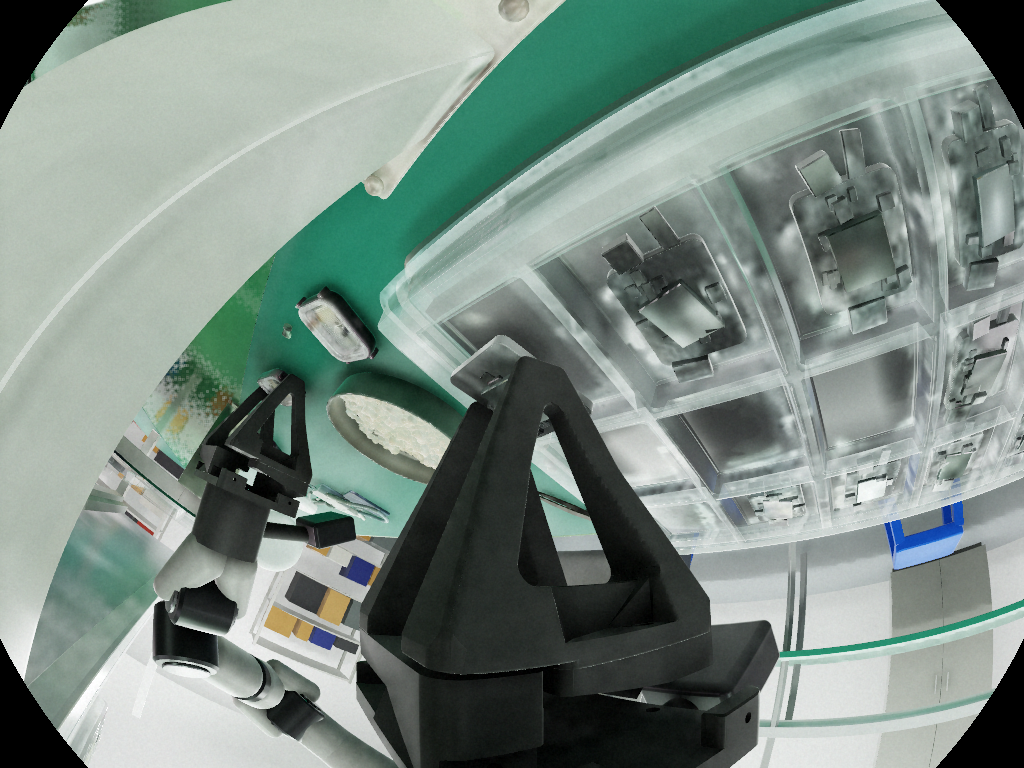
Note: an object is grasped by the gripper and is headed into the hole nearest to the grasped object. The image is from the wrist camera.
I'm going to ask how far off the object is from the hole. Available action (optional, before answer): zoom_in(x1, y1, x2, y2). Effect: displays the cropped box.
zoom_in(340, 120, 710, 490)
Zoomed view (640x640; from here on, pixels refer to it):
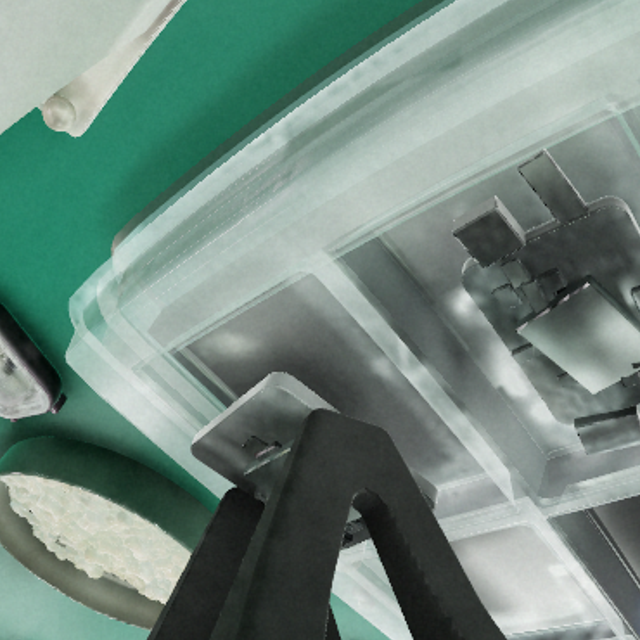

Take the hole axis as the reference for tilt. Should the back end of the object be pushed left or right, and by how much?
Left, 2°

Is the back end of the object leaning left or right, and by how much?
Right, 2°

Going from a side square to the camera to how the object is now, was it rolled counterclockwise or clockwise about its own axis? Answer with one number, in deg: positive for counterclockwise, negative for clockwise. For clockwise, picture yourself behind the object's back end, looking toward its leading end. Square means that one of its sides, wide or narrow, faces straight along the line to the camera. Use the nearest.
-28
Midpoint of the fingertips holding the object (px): (300, 460)
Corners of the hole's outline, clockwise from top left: (140, 367), (308, 266), (513, 510), (340, 549)
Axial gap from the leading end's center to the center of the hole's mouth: 9 mm
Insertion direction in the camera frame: [0.29, -0.75, 0.60]
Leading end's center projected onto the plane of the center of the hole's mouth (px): (327, 430)

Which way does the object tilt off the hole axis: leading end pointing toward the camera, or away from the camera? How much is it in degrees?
0 degrees

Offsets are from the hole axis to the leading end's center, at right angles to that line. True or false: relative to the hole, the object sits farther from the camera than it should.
False

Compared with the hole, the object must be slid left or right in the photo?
Right
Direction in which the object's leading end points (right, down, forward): [0.26, -0.75, 0.60]
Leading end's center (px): (314, 465)

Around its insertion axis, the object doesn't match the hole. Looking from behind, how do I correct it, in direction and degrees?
Clockwise by 10°
